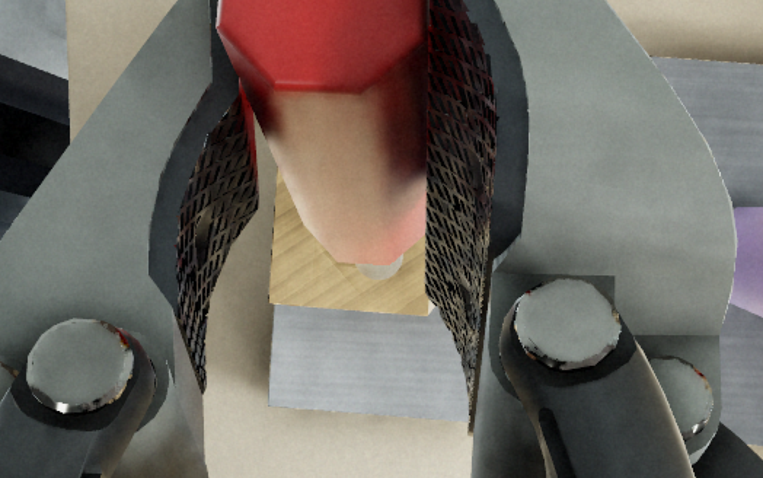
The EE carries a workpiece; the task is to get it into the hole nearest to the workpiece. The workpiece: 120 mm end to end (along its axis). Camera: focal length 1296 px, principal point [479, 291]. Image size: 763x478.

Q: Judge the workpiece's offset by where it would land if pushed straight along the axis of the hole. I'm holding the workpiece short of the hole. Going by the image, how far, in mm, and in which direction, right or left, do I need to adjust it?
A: 5.9 mm, left

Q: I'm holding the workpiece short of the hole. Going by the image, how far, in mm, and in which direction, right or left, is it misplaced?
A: 5.9 mm, right

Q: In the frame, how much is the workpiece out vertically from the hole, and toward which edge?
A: 4.6 mm, toward the bottom edge

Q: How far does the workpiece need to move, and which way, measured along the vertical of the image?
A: 4.6 mm toward the top

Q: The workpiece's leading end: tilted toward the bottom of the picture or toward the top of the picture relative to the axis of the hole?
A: down

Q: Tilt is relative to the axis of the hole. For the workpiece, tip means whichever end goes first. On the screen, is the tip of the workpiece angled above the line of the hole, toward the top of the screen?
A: No

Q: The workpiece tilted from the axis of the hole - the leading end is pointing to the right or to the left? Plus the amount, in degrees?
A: left, 4°

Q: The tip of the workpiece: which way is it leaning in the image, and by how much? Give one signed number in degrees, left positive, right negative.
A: 4°
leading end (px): [378, 256]
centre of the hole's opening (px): [353, 229]
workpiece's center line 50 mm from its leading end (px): [364, 188]
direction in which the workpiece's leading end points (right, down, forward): [-0.04, 0.16, 0.99]
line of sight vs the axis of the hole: 7°
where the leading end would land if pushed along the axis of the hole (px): [385, 254]
